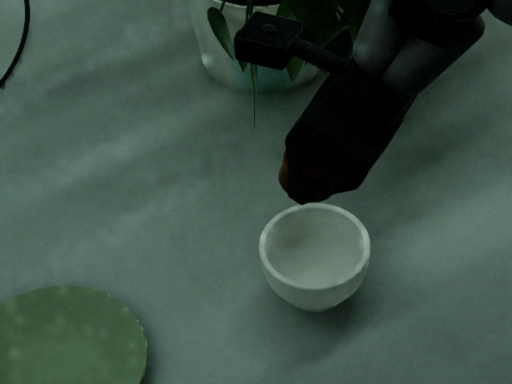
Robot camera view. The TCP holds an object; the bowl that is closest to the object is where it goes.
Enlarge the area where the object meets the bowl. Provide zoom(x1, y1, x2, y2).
zoom(200, 84, 500, 384)
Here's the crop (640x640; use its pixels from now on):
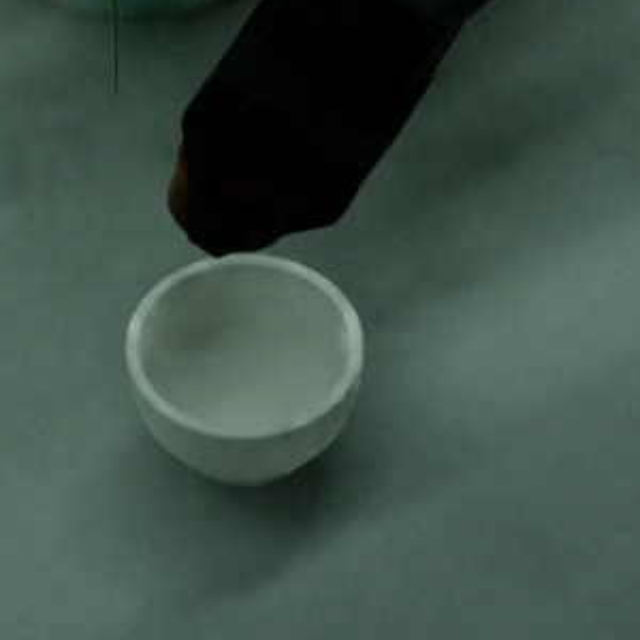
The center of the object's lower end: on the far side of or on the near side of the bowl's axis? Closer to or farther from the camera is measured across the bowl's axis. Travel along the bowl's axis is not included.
Near side
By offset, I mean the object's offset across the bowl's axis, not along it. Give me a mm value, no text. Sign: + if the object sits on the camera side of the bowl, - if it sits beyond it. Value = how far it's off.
24.5
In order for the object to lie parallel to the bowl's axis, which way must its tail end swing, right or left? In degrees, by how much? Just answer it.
13 degrees left
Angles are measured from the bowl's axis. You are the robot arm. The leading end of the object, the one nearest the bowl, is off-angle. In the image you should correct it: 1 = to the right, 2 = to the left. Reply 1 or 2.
1
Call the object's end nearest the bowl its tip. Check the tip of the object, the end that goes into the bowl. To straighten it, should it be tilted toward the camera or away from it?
Away from it
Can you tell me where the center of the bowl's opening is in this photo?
[244, 343]
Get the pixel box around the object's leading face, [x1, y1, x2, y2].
[166, 163, 289, 254]
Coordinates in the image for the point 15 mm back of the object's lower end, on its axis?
[236, 181]
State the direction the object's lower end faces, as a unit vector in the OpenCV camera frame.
[-0.18, 0.68, 0.71]
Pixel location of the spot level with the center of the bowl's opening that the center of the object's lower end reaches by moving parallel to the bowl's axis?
[232, 390]
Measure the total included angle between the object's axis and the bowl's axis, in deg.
13
